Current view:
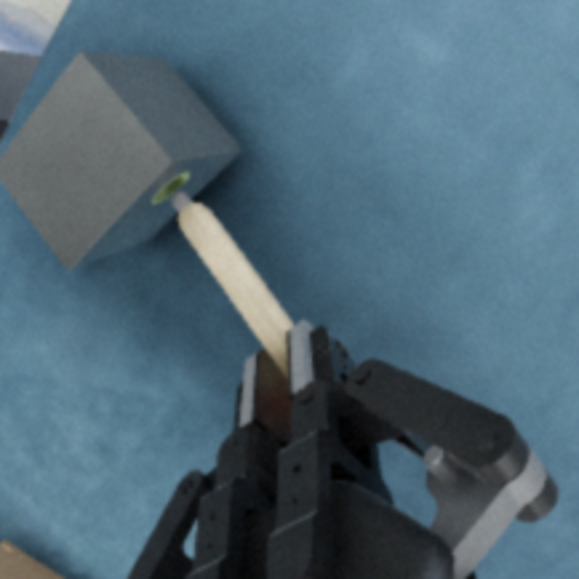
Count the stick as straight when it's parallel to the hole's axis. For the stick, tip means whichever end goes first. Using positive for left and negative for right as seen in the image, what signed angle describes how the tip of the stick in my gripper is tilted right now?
-2°
